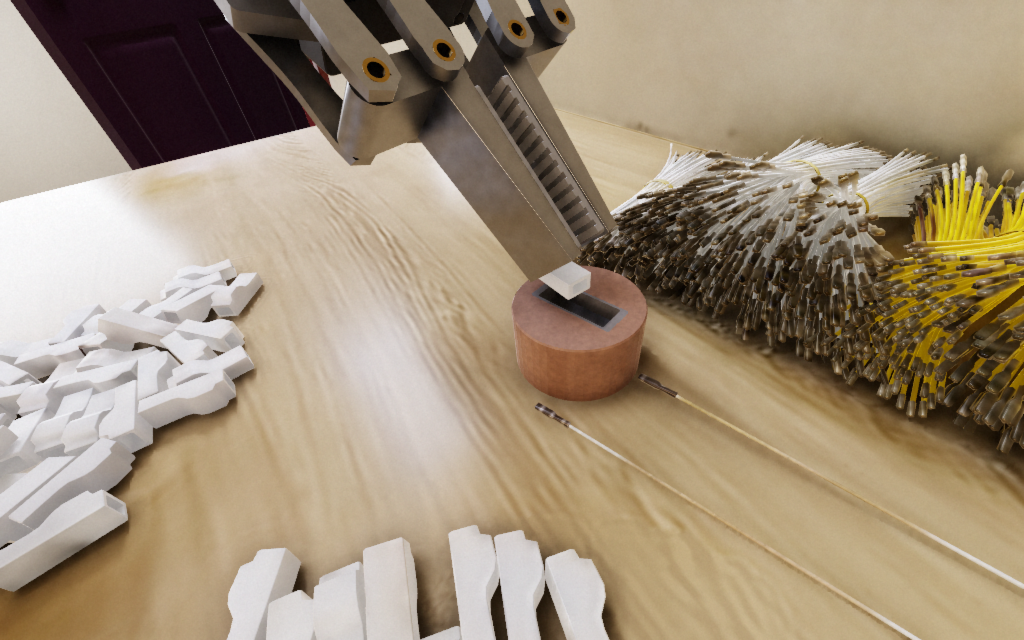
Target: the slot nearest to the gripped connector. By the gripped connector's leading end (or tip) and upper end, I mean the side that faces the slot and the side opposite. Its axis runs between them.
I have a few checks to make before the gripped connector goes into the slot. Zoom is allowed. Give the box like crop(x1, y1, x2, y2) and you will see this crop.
crop(460, 220, 700, 460)
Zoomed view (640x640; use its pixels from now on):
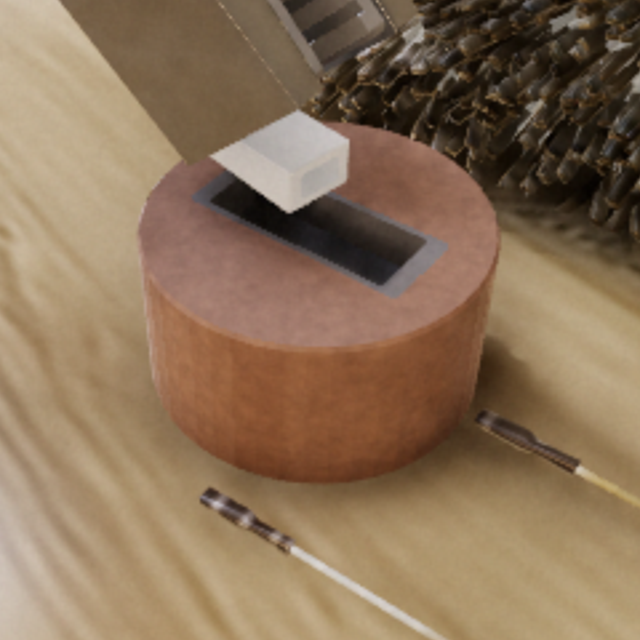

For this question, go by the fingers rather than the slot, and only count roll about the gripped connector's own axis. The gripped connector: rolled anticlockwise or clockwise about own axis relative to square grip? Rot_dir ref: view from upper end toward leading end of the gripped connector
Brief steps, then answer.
Across its leading end, its midline runs from [221, 166] to [279, 135]
Square in the fingers, that would run from [226, 170] to [273, 132]
So it's rolled about 12° clockwise
So: Clockwise

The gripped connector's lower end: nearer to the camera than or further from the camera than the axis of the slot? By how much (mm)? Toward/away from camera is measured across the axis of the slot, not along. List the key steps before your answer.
Leading end at [250, 151], slot at [314, 220]
Gap along the axis ≈ 6.6 mm
Pushed straight in, it lands at [251, 190]
Its miss has a component of 29.9 px further from the camera
Scale that way ≈ 4.69 px/mm
Offset = 29.9 / 4.69 = 6.4 mm
So: Further, 6.4 mm

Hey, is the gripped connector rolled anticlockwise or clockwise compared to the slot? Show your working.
Across its leading end, its midline runs from [221, 166] to [279, 135]
Matched to the slot, that would run from [226, 170] to [273, 132]
So it's rolled about 12° clockwise
So: Clockwise

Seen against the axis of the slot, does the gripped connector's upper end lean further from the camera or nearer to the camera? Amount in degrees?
Nearer, 1 deg
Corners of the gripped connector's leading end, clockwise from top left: [160, 122], [217, 94], [349, 182], [289, 216]
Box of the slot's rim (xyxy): [207, 163, 429, 286]
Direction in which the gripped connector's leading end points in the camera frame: [0.10, 0.73, 0.68]
